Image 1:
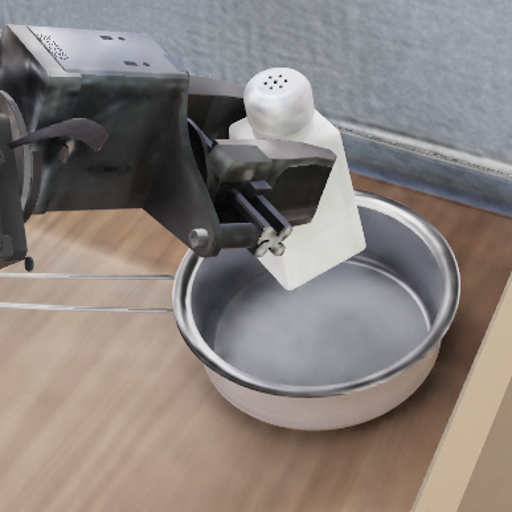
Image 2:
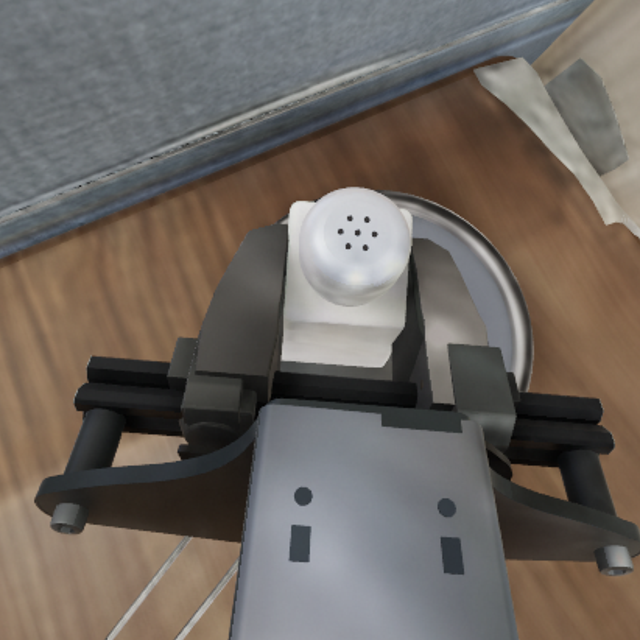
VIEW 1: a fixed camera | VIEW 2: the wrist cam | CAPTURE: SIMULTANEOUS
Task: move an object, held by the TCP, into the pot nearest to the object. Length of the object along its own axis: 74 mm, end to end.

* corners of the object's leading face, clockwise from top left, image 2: [284, 256], [388, 264], [384, 368], [275, 360]
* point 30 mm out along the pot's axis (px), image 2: [395, 308]
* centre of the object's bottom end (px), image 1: [303, 245]
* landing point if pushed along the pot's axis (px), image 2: [332, 314]
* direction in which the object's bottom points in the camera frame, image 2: [-0.02, 0.23, 0.97]
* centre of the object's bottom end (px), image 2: [333, 311]

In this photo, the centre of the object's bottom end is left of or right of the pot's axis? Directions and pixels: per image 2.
left
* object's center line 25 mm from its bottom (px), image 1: [294, 194]

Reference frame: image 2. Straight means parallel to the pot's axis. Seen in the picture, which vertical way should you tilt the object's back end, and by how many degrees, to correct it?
Up, 2.7°

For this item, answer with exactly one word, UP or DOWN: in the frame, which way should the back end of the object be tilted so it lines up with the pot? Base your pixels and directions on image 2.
UP
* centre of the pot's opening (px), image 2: [378, 331]

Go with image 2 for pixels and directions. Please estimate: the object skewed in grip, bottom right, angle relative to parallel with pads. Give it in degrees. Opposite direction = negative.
0.6

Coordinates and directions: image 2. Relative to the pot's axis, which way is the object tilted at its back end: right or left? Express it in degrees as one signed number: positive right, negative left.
-0.9
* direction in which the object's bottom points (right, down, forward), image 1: [0.10, 0.73, 0.68]
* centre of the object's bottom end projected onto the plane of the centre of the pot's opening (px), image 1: [303, 252]
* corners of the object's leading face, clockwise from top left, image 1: [238, 240], [316, 199], [368, 249], [288, 294]
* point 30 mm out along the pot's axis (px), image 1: [310, 220]
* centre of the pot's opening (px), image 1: [315, 282]
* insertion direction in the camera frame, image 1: [0.05, 0.74, 0.67]

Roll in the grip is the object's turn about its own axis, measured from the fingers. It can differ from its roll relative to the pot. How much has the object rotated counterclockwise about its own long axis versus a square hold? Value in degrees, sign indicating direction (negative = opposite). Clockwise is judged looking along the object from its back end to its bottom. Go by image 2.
0.4

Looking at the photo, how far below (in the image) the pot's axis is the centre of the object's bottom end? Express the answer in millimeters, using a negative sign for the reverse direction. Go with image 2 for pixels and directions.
-6

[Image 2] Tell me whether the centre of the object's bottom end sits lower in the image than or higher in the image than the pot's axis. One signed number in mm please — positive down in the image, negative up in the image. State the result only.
-6
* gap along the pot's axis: 4 mm
